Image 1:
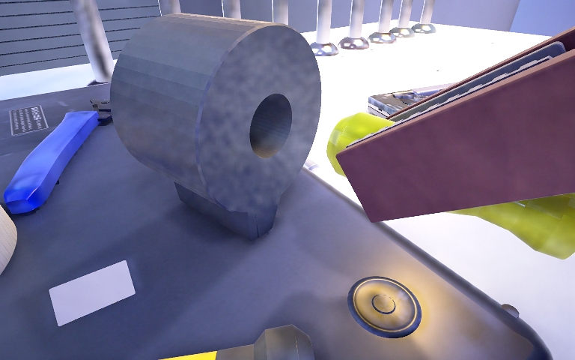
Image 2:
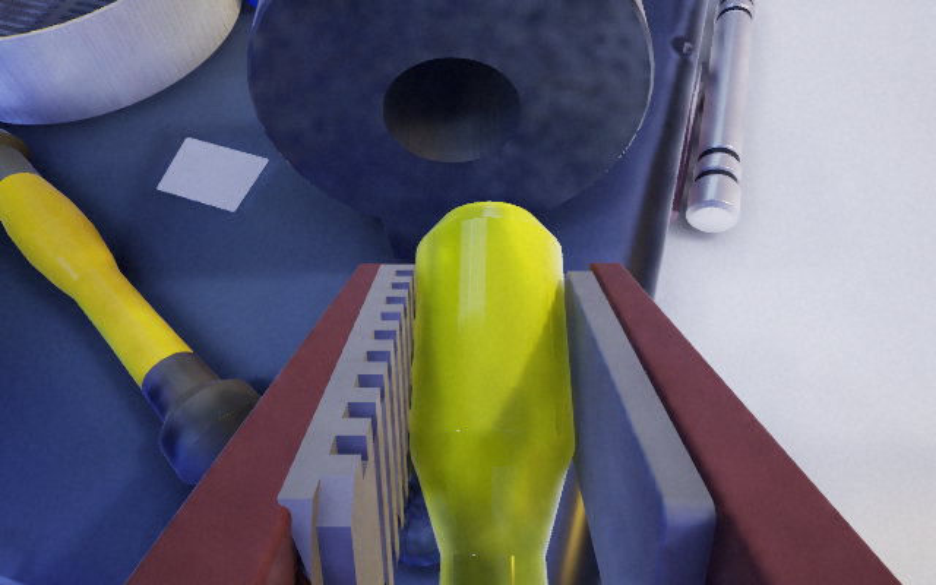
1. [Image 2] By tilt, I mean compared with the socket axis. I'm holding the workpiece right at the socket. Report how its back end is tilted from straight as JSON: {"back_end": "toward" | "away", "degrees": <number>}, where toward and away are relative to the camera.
{"back_end": "away", "degrees": 4}

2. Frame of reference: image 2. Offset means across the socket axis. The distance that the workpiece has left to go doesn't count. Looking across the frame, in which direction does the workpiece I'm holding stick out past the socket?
To the right.

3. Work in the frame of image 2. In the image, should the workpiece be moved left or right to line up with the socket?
Left

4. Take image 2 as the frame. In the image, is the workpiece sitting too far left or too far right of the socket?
Right
